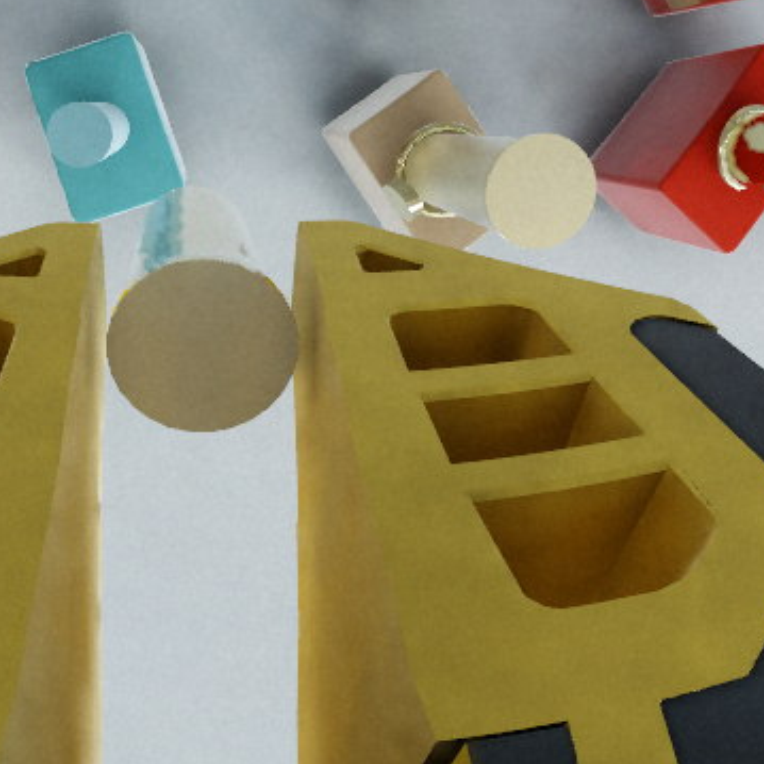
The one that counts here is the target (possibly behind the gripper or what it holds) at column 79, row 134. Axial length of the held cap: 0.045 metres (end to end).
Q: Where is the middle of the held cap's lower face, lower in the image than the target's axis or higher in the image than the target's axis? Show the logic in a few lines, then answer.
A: Leading end at (193, 236), target at (79, 134)
Gap along the axis ≈ 18.8 mm
Pushed straight on, it lands at (192, 218)
Its miss has a component of 82.8 px toward the bottom of the picture
Scale that way ≈ 7.07 px/mm
Offset = 82.8 / 7.07 = 11.7 mm
Answer: lower

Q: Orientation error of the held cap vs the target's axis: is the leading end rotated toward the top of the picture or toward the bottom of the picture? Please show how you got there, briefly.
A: Leading end at (193, 236)
30 mm back along its center line: (198, 300)
If it were straight, that would be at (193, 277)
The difference has a component of 22.6 px toward the bottom of the picture
At about 10.48 px/mm, that's 22.6 / 10.48 = 2.2 mm
Its rear end leans asin(2.2 / 30) = 4° that way, so its leading end points toward the top of the picture
Answer: up

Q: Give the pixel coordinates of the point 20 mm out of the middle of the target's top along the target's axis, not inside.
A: (61, 139)

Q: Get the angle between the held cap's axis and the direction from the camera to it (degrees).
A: 12

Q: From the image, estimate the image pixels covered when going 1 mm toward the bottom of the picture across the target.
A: 7.1
